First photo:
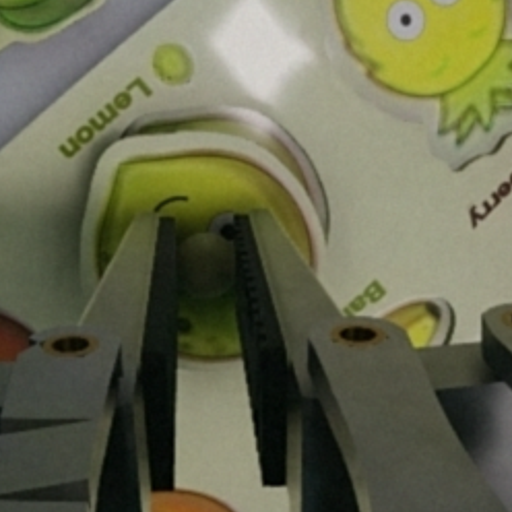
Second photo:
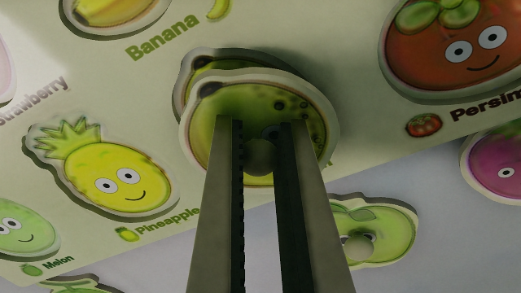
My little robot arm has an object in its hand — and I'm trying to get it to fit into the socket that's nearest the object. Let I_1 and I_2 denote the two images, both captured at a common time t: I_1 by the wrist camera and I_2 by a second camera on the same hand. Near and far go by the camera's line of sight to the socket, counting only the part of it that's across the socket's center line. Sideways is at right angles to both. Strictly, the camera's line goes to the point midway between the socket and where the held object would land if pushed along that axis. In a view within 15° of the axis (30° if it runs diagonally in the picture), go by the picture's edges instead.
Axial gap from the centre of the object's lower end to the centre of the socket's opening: 12.5 mm
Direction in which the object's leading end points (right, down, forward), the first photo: [-0.08, -0.11, 0.99]
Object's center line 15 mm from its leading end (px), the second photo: (259, 168)
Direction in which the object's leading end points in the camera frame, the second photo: [-0.03, -0.69, 0.73]
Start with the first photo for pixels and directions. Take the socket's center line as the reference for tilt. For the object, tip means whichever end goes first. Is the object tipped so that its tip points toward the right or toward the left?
Its tip points toward the right.
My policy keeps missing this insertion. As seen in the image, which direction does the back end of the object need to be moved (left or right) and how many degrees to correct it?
Right, 6.4 degrees
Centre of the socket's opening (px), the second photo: (245, 113)
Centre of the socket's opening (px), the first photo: (218, 225)
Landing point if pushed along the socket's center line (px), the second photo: (261, 109)
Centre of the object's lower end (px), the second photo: (258, 134)
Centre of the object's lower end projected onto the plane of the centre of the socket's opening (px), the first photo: (196, 238)
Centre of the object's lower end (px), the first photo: (203, 252)
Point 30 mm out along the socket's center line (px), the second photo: (235, 178)
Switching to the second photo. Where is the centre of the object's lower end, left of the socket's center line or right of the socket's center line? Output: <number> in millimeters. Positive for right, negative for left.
4.9
